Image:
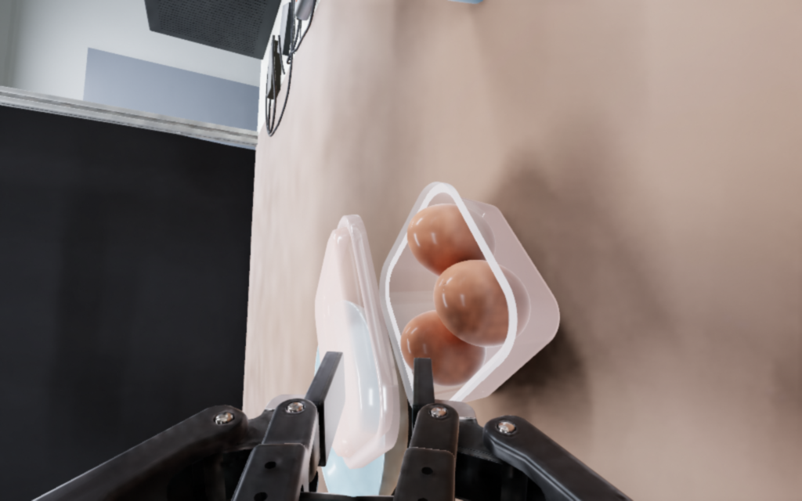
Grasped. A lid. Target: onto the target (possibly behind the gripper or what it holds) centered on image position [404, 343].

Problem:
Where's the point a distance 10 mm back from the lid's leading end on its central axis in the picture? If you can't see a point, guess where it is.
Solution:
(335, 345)
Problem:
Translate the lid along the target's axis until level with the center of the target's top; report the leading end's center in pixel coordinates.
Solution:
(404, 340)
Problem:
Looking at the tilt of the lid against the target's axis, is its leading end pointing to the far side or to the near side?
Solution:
near side
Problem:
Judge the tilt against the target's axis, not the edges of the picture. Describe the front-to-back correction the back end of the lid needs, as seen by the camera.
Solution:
Leaning toward the camera
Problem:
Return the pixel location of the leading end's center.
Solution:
(356, 342)
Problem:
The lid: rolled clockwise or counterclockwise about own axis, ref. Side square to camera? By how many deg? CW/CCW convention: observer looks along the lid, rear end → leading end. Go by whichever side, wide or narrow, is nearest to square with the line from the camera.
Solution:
20.1° counterclockwise
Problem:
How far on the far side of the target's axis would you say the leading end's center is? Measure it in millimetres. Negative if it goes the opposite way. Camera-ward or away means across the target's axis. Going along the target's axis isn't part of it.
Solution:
0.0
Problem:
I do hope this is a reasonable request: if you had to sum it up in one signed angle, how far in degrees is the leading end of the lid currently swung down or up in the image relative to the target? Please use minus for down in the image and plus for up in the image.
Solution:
+3.5°
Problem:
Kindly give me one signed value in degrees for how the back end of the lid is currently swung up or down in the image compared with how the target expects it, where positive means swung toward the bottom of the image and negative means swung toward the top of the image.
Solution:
+3.5°
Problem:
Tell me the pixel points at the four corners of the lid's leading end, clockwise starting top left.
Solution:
(358, 193), (409, 436), (354, 473), (329, 296)
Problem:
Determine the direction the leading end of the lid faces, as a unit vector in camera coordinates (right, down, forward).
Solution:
[0.94, -0.03, 0.34]
